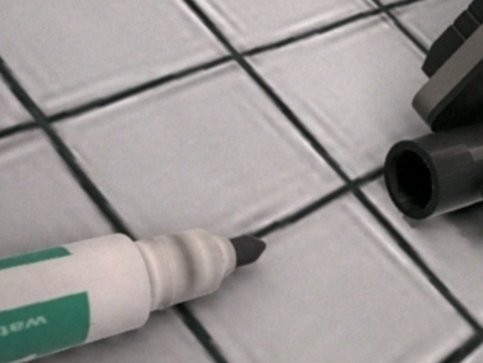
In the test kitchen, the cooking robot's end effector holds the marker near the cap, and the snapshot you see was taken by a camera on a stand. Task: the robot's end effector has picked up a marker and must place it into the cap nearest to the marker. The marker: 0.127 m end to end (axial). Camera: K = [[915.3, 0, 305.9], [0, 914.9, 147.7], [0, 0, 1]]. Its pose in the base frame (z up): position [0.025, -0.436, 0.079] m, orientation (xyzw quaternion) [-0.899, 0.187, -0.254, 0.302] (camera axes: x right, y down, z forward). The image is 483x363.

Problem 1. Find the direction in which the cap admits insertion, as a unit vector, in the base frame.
[1.00, 0.00, 0.00]
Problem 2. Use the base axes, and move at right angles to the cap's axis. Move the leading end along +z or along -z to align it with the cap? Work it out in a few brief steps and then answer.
Move toward the bottom of the picture ≈ -4.0 mm, along [0.00, -0.88, -0.47]
Move to the far side ≈ -1.5 mm, along [0.00, 0.47, -0.88]
z: -4.0 × -0.47 + -1.5 × -0.88 = 3.2 mm
Answer: +z
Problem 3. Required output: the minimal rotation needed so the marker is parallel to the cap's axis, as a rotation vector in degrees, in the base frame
[0, -3, 0]
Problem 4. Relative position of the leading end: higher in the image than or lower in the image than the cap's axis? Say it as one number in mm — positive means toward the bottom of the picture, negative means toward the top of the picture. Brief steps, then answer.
Leading end at (264,244), cap at (410,180)
Gap along the axis ≈ 34.2 mm
Pushed straight in, it lands at (411,201)
Its miss has a component of 20.8 px toward the bottom of the picture
Scale that way ≈ 5.21 px/mm
Offset = 20.8 / 5.21 = 4.0 mm
Answer: 4.0
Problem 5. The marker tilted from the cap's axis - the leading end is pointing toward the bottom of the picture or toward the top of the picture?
down
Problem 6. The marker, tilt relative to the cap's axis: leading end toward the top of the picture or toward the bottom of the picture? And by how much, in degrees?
down, 2°
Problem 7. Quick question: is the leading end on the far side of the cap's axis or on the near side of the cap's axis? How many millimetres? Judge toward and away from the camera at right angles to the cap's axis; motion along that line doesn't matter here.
far side, 1.5 mm
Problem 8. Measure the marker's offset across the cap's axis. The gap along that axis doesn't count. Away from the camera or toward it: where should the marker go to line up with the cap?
Toward it
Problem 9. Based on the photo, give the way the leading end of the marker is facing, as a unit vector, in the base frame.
[1.00, 0.00, -0.06]
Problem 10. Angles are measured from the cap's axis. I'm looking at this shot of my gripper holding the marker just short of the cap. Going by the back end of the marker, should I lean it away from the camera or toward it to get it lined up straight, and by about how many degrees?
Away from the camera, 3°
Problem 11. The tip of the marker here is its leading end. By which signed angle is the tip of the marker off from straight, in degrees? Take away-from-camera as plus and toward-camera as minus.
+3°
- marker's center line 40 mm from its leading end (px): (41,302)
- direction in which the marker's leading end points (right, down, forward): [0.78, -0.14, 0.61]
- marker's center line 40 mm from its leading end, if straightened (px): (39,311)
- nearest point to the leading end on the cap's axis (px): (262,221)
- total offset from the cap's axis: 4.3 mm
